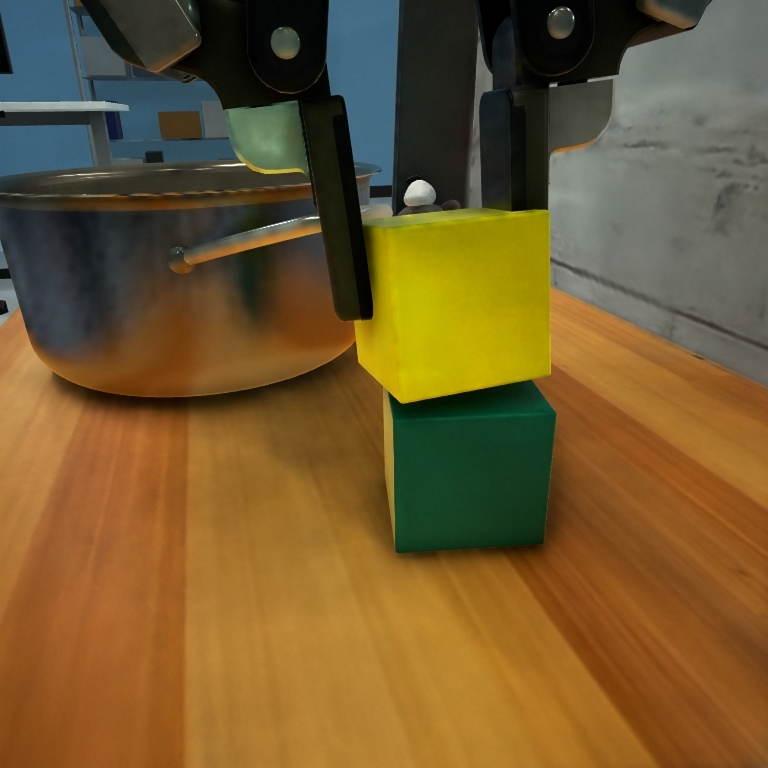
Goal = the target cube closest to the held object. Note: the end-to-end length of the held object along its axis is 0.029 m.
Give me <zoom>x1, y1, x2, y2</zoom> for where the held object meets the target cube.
<zoom>270, 100, 660, 490</zoom>
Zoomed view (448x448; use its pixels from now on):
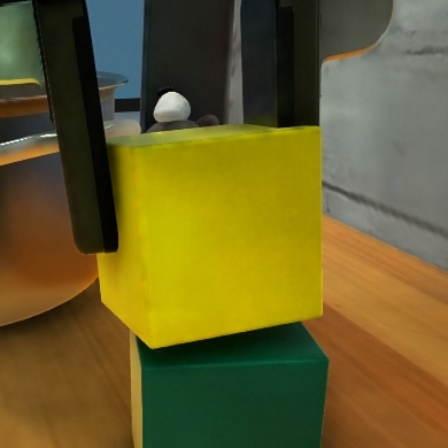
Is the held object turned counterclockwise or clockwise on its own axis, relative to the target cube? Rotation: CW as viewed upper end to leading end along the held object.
counterclockwise
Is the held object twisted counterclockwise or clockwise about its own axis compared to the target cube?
counterclockwise
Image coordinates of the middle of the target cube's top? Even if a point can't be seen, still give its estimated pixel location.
(219, 325)
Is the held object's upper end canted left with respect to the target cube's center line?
yes
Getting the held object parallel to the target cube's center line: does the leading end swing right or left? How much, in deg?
left, 4 degrees
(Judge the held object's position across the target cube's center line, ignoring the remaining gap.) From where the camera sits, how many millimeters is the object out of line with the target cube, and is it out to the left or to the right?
2.7 mm, to the left
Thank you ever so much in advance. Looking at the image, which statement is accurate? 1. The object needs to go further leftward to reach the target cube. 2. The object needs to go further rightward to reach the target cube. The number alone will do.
2
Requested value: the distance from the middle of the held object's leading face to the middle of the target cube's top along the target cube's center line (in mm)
2.8 mm
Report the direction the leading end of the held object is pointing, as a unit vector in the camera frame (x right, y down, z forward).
[0.09, 0.95, 0.31]
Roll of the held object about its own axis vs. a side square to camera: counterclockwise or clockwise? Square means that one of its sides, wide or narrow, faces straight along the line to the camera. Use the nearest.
counterclockwise
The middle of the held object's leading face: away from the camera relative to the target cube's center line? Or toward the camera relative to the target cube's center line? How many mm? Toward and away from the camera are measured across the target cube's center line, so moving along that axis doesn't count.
away, 0.1 mm
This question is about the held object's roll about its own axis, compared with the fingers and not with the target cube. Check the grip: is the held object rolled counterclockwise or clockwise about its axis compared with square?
counterclockwise
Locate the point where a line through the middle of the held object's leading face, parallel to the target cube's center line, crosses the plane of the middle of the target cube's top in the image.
(203, 324)
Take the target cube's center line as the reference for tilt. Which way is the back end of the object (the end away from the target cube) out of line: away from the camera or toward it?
Away from the camera
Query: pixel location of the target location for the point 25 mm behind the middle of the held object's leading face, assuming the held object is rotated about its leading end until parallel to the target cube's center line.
(207, 162)
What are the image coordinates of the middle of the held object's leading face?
(203, 310)
